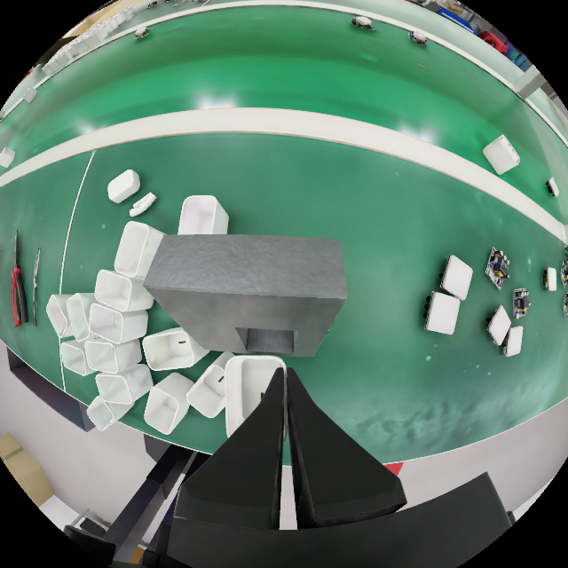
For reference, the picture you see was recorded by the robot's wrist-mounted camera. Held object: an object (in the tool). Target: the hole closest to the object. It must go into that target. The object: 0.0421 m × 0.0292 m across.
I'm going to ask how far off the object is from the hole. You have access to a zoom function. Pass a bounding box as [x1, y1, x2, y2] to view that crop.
[190, 280, 330, 420]
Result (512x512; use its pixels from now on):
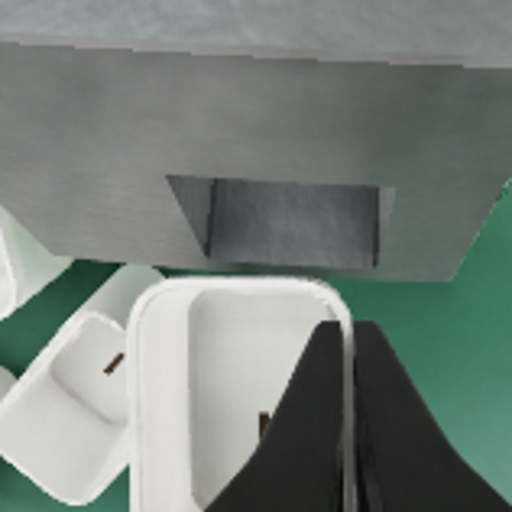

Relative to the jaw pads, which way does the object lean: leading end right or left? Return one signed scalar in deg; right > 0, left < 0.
0

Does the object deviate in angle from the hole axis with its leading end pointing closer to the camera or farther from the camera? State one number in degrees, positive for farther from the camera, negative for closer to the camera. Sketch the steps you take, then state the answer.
If it were straight, the object would be seen about 77° from end-on
It's seen about 90° from end-on
Its back end leans 90 - 77 = 13° farther from the camera, so its leading end points closer to the camera
Answer: -13

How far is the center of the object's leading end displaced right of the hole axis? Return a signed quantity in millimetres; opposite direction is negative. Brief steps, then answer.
Leading end at [252, 276], hole at [286, 230]
Gap along the axis ≈ 7.9 mm
Pushed straight in, it lands at [256, 227]
Its miss has a component of 29.6 px left
Scale that way ≈ 6.46 px/mm
Offset = 29.6 / 6.46 = 4.6 mm
Answer: -4.6

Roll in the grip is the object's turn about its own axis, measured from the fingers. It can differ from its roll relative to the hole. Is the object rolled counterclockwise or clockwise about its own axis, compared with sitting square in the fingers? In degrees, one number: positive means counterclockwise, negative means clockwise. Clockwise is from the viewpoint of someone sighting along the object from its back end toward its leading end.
0

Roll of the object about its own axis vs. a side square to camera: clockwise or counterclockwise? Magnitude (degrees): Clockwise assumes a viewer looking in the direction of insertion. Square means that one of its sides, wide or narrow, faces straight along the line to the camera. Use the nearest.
Counterclockwise, 5°

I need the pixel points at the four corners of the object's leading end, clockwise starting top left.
[147, 275], [329, 276], [330, 277], [197, 276]

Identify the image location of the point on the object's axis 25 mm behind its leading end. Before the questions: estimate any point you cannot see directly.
[254, 437]

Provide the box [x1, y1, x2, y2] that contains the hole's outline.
[164, 174, 396, 269]

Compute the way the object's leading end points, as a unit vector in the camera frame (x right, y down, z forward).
[-0.02, -0.95, 0.30]

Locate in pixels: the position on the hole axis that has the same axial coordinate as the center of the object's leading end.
[282, 279]

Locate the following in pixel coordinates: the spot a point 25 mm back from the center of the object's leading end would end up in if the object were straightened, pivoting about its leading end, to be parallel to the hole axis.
[240, 439]
